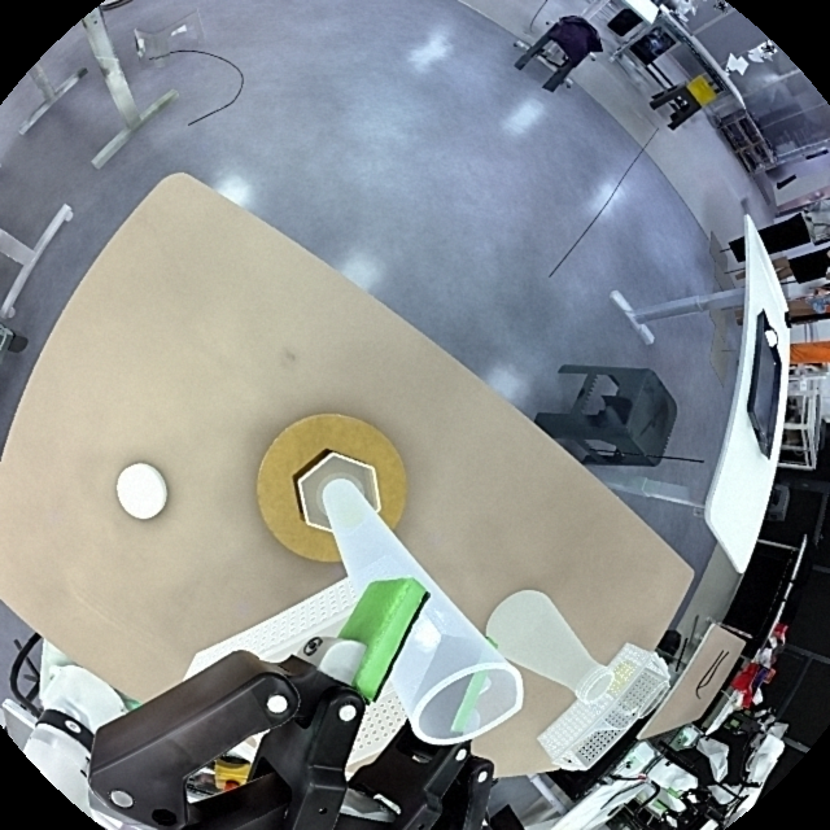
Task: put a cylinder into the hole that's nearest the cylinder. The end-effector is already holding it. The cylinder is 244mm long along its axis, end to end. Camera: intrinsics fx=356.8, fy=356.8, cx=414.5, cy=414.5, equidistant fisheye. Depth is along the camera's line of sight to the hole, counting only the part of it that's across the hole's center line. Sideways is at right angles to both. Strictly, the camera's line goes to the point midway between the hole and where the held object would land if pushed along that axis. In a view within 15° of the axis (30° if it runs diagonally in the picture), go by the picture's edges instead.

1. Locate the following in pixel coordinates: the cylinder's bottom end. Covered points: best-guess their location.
(339, 495)
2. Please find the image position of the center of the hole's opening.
(333, 492)
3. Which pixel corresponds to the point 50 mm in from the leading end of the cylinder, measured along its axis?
(348, 511)
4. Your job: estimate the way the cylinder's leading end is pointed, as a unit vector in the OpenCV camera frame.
[-0.33, -0.03, 0.94]
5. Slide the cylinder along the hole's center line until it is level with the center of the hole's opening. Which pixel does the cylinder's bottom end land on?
(339, 493)
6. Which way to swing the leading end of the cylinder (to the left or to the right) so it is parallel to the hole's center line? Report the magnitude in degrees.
0°
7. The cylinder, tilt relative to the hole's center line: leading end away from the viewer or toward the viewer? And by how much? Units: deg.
Toward, 1°
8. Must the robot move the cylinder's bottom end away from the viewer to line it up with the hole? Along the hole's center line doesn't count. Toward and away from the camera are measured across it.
No
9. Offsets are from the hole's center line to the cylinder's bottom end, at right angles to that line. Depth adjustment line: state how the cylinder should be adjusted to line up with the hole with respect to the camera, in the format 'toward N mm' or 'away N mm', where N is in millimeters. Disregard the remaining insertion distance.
toward 4 mm
